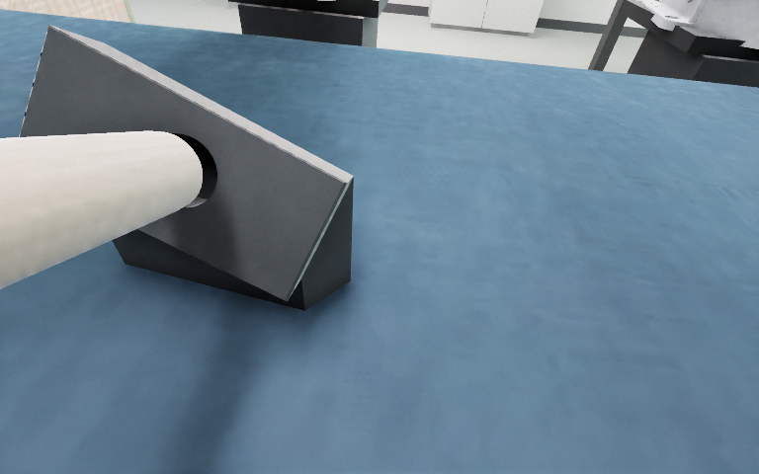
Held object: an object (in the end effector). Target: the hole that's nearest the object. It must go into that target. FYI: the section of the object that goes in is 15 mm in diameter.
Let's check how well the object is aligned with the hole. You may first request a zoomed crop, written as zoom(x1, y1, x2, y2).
zoom(0, 10, 350, 360)
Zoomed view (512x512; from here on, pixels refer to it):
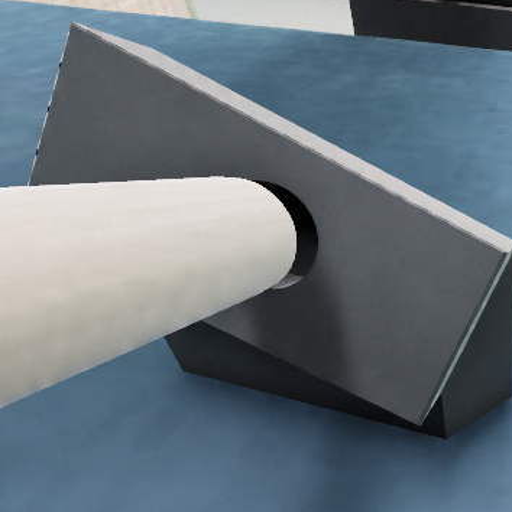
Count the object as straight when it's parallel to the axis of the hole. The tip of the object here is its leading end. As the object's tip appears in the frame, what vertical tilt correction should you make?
Tip tilted down
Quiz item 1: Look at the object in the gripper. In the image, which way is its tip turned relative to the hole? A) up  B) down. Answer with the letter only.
A
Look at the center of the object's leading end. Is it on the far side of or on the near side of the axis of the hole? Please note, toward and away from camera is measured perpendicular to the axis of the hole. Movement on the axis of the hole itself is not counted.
near side
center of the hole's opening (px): (264, 235)
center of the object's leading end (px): (250, 233)
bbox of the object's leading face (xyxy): [197, 179, 301, 285]
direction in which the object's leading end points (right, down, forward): [0.04, -0.29, 0.96]
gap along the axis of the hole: 9 mm
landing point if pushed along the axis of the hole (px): (284, 229)
